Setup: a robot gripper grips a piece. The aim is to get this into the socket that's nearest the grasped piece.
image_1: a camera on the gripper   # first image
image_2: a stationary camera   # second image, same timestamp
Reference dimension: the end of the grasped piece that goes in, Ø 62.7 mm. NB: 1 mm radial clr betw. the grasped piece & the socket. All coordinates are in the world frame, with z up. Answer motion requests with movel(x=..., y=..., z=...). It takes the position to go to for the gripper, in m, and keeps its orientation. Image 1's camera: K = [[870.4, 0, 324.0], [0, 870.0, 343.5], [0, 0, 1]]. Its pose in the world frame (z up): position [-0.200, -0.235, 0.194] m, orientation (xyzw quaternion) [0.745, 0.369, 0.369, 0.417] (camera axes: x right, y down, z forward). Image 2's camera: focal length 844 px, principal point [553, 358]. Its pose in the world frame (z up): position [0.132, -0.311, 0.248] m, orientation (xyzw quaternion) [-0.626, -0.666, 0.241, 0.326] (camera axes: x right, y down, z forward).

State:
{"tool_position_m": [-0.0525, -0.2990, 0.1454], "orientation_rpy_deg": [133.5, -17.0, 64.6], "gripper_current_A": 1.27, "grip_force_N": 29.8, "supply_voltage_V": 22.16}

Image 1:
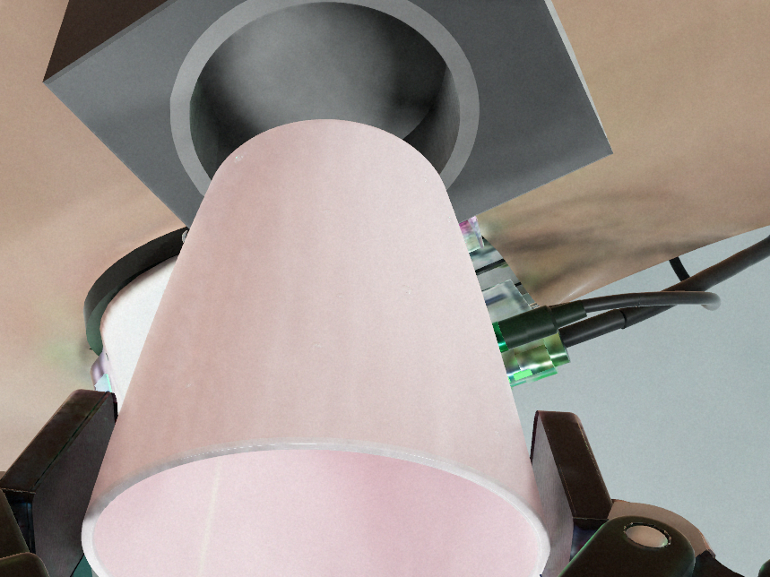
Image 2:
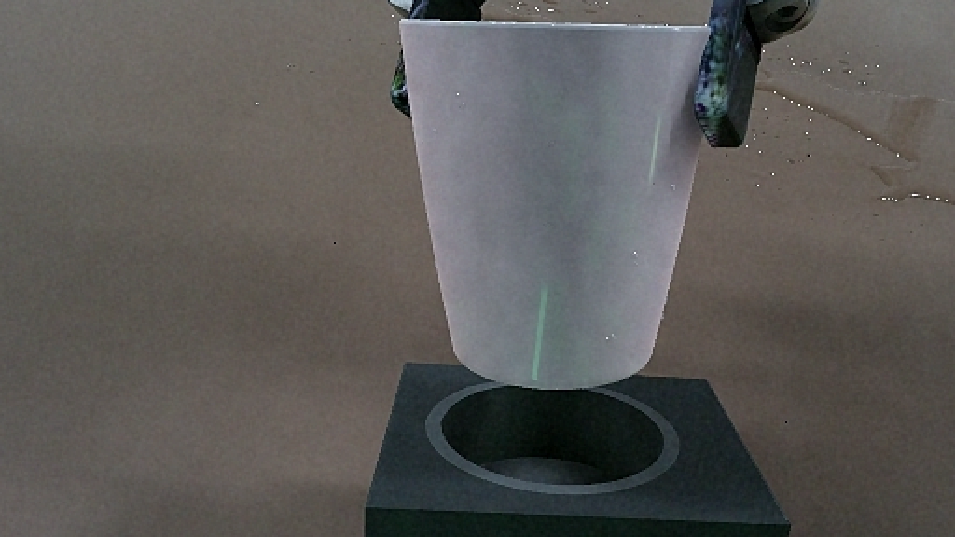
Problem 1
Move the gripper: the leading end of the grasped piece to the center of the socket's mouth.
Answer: movel(x=-0.0471, y=-0.2957, z=0.1209)
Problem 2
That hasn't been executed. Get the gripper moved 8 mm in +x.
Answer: movel(x=-0.0445, y=-0.2990, z=0.1454)
